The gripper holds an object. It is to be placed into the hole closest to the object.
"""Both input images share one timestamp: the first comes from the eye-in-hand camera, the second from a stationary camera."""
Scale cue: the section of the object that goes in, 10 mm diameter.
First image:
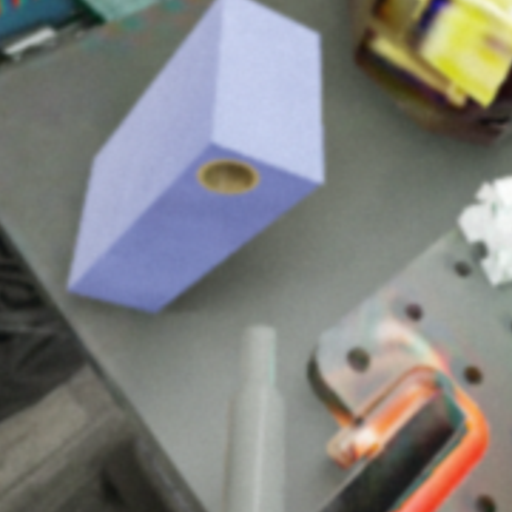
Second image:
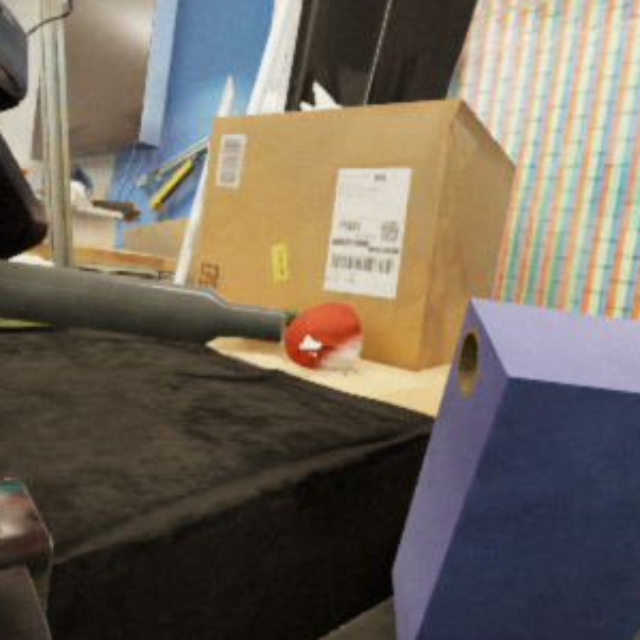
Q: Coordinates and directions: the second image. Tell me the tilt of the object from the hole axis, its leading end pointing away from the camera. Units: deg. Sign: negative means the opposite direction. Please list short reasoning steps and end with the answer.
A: If it were straight, the object would be seen about 95° from end-on
It's seen about 96° from end-on
Its rear end leans 96 - 95 = 1° away from the camera, so its leading end points towards the camera
=> -1

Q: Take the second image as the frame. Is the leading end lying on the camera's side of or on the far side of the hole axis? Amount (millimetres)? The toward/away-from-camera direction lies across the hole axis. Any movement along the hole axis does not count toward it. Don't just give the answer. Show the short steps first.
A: The second image: leading end at [283, 326], hole at [467, 361]
The first image: leading end at [260, 331], hole at [228, 177]
Let g be the gap along the axis, d the offset away from the second image's camera, and s the offset downward in the second image
s ≈ -2.0 mm
In the second image it looks 32.2 mm out along the axis: 0.95 g + 0.3 d = 32.2
In the first image it looks 8.1 mm across the axis (right is positive): -1.0 d + 0.05 s = 8.1
Solving: g = 36.5 mm, d = -8.2 mm
=> camera's side, 8.2 mm
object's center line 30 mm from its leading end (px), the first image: [251, 506]
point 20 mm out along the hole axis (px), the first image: [222, 257]
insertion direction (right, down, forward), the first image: [0.01, -0.80, 0.59]
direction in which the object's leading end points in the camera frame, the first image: [0.03, -0.80, 0.60]
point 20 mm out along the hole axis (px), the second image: [368, 348]
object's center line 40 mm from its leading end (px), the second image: [50, 295]
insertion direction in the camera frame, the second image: [0.99, 0.14, 0.08]
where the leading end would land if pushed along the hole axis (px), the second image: [482, 352]
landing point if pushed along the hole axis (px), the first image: [265, 173]
